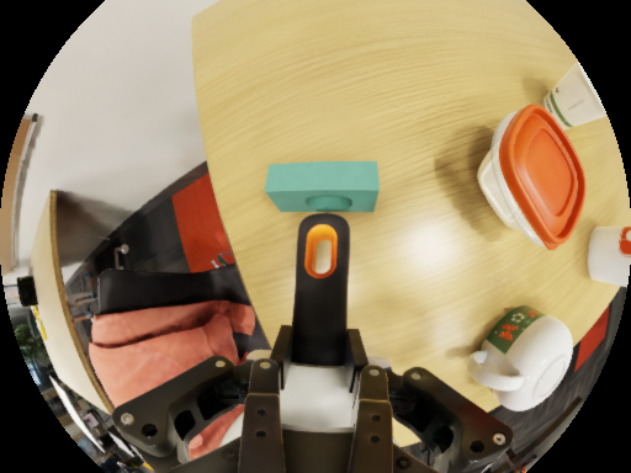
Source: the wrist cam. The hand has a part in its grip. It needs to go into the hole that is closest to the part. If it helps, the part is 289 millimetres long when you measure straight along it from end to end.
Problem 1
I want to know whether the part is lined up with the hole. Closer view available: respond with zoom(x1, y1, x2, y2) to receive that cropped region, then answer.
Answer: zoom(200, 120, 470, 390)
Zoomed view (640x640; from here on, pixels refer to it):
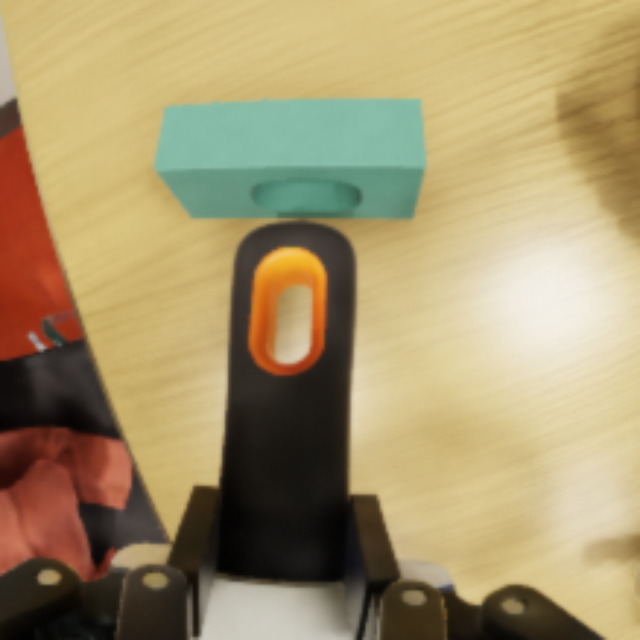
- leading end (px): (297, 228)
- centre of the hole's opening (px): (305, 196)
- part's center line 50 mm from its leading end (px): (290, 392)
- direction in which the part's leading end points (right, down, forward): [0.05, -0.95, 0.29]
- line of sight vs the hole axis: 65 deg
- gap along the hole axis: 16 mm
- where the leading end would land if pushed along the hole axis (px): (299, 181)
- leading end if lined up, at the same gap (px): (303, 241)

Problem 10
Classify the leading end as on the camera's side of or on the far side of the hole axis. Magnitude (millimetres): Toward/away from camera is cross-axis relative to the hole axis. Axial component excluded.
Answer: Hard to tell from this view: probably between 19 mm to the camera's side and 9 mm to the camera's side. A closer look or another angle would help.

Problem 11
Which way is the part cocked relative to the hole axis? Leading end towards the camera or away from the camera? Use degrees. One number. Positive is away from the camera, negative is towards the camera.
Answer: +1

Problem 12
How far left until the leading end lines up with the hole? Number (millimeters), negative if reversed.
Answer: -2

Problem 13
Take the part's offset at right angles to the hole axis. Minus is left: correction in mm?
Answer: 2 mm

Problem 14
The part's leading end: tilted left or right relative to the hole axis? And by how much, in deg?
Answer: left, 1 deg

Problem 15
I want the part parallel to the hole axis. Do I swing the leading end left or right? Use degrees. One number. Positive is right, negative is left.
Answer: +1
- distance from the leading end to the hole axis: 11 mm
